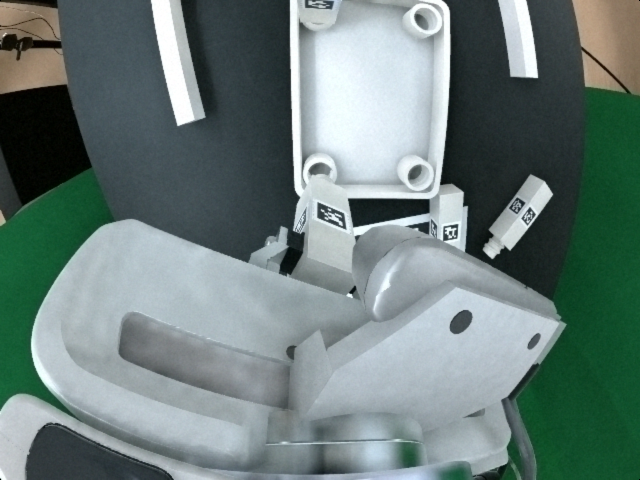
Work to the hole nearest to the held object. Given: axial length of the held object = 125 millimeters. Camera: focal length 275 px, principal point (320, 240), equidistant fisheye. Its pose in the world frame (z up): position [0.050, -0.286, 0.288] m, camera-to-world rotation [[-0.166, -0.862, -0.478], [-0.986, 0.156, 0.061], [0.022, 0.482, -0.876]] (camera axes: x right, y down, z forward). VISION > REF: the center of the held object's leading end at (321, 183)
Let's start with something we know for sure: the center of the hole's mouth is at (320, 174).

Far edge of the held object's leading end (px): (322, 193)
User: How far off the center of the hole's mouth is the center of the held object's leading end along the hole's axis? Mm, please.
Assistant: Can't tell exactly at this size: about 0 to 24 mm. A closer look would help.
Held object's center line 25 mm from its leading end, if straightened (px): (321, 192)
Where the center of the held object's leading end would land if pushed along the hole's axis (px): (320, 177)
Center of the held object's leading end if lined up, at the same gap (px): (320, 180)
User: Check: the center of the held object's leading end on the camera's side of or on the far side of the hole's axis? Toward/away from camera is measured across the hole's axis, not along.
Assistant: Far side
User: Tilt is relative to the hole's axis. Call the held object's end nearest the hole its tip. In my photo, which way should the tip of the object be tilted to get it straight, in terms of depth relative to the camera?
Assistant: Away from the camera
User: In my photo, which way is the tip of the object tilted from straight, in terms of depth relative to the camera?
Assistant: Toward the camera
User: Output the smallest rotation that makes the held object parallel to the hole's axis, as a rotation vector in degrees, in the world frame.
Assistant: [2, 7, 0]
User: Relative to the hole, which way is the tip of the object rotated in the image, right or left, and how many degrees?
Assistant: Right, 2 degrees
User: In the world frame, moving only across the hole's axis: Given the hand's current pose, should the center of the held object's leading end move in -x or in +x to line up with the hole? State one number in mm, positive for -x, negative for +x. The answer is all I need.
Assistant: -2.9
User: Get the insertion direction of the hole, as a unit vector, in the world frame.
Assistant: [0.00, 0.00, -1.00]
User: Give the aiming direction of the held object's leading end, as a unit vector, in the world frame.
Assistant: [0.12, -0.04, -0.99]
